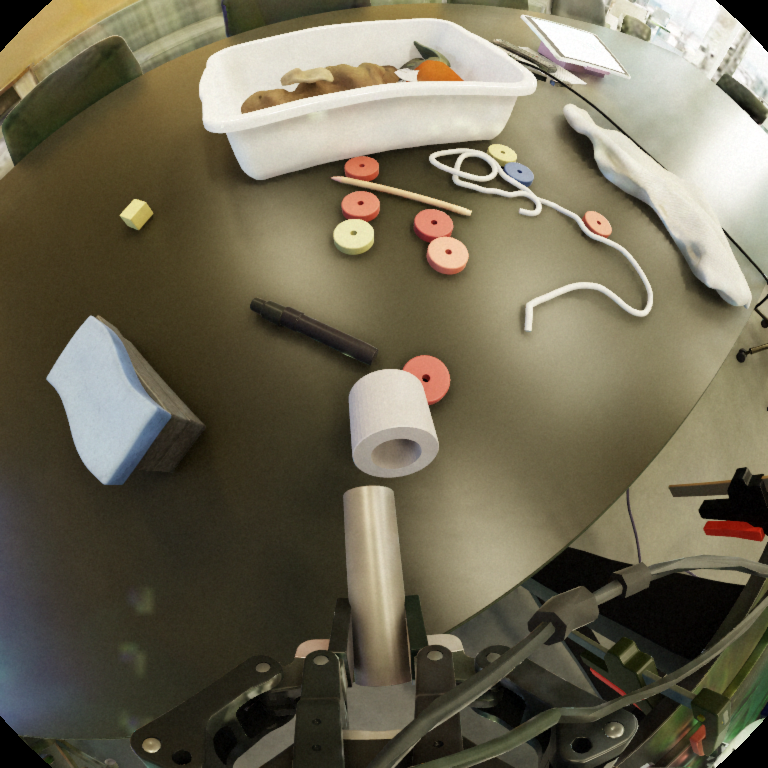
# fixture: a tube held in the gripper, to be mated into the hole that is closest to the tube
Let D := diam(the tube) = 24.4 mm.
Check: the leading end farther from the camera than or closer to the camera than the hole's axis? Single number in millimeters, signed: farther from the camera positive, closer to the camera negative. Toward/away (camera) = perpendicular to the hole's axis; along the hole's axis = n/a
-3
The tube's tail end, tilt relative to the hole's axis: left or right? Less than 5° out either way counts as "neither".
neither
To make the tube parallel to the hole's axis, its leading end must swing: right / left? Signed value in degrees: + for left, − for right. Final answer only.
2
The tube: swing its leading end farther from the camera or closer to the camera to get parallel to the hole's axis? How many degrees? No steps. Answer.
farther, 9°
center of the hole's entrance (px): (396, 454)
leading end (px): (368, 494)
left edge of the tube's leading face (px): (343, 496)
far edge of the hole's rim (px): (397, 468)
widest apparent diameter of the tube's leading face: 50 px
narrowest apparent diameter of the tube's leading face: 17 px
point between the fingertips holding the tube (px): (379, 613)
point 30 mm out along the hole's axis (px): (404, 504)
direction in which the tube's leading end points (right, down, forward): [-0.09, -0.78, 0.62]
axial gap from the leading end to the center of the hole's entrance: 24 mm
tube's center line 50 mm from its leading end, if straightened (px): (379, 594)
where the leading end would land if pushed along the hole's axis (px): (364, 455)
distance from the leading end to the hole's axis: 17 mm
